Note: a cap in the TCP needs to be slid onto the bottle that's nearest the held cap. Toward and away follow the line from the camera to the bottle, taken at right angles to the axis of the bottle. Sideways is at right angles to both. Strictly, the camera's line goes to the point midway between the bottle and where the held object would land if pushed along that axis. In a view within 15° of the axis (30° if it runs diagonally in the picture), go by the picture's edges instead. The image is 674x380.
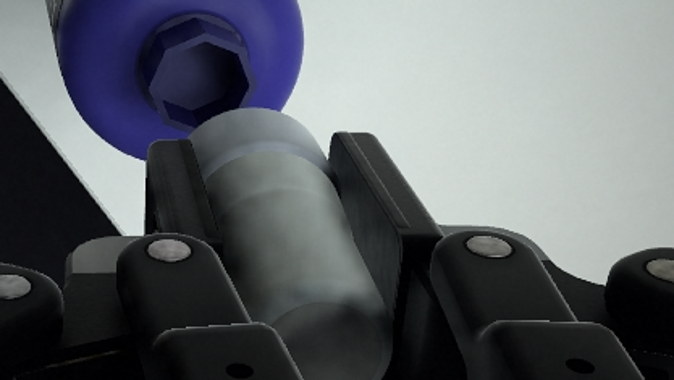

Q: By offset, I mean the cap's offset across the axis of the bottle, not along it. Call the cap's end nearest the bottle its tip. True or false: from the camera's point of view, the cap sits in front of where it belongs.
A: False

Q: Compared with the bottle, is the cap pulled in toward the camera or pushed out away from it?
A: Pushed out

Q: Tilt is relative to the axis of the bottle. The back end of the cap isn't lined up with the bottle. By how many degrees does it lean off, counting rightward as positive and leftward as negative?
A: -3°

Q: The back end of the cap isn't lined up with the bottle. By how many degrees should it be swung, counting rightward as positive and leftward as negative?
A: +3°
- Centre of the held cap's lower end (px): (246, 179)
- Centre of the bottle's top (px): (203, 85)
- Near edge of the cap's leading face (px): (211, 116)
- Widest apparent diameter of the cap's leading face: 159 px
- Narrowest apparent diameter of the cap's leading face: 140 px
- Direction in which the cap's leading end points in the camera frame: [-0.03, -0.42, 0.91]
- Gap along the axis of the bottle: 29.6 mm
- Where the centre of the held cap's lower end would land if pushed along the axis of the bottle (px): (212, 116)
